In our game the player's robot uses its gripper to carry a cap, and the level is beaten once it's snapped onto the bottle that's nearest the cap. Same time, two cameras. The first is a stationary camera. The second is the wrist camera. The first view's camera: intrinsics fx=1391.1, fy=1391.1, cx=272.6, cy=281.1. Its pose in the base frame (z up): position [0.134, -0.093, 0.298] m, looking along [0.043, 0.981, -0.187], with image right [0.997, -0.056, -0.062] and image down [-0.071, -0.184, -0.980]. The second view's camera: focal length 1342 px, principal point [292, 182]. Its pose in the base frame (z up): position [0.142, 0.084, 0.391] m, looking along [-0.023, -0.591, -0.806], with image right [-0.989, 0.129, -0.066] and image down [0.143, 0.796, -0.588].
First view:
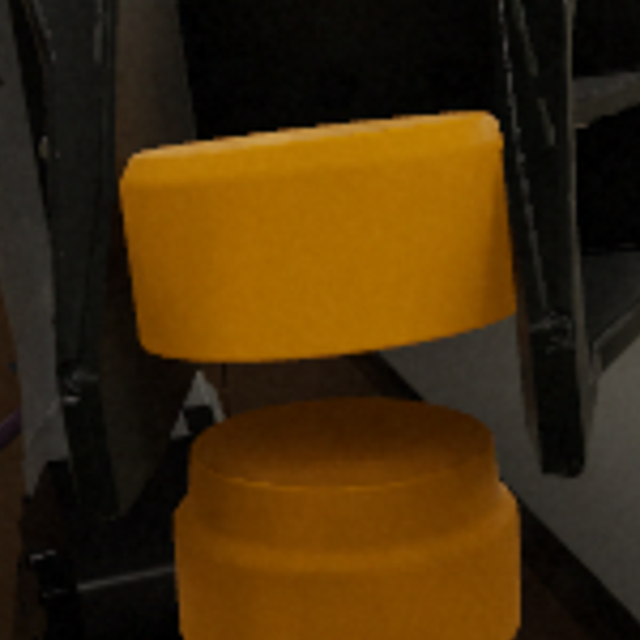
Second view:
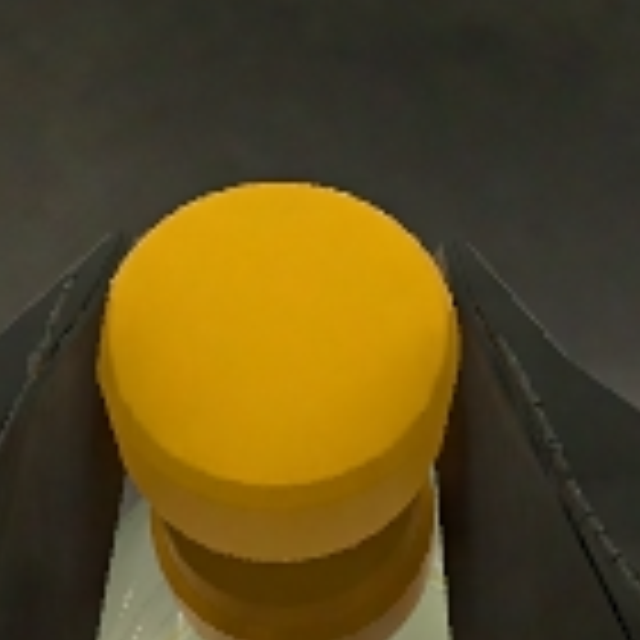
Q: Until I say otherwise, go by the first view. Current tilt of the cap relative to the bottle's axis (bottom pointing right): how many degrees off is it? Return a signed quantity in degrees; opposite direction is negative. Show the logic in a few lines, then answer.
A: Bottom at [331, 320]
10 mm back along its center line: [318, 204]
If it were straight, that would be at [325, 204]
The difference has a component of 6.9 px left
At about 11.87 px/mm, that's 6.9 / 11.87 = 0.6 mm
Its tail end leans asin(0.6 / 10) = 3° that way, so its bottom points right
So: 3
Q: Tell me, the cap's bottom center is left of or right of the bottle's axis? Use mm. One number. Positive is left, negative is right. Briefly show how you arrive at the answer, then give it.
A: Bottom at [331, 320], bottle at [339, 436]
Gap along the axis ≈ 11.4 mm
Pushed straight on, it lands at [338, 447]
Its miss has a component of 1.9 px left
Scale that way ≈ 11.35 px/mm
Offset = 1.9 / 11.35 = 0.2 mm
So: 0.2
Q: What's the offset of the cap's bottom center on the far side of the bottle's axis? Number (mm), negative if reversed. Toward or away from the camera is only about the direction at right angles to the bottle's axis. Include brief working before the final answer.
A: The first view: bottom at [331, 320], bottle at [339, 436]
The second view: bottom at [279, 398], bottle at [287, 477]
Let g be the gap along the axis, d the offset away from the first view's camera, and s the offset to the right in the first view
s ≈ -0.2 mm
In the first view it looks 9.9 mm out along the axis: 0.95 g + 0.3 d = 9.9
In the second view it looks 7.6 mm out along the axis: 0.41 g - 0.91 d + 0.1 s = 7.6
Solving: g = 11.4 mm, d = -3.2 mm
So: -3.2
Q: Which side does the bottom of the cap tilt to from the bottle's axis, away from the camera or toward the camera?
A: Toward
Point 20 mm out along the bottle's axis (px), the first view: [327, 214]
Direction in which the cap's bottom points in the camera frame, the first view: [0.12, 0.98, 0.13]
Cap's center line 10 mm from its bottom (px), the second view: [278, 353]
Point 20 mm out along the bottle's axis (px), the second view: [272, 388]
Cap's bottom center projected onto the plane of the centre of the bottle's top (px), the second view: [287, 448]
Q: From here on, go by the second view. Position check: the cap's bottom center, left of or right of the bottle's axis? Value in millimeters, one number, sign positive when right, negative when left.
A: 0.5
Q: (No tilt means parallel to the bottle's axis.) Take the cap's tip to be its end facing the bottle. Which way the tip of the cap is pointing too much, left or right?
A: It points too much to the left.
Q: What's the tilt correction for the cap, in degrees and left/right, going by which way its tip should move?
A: 3° right
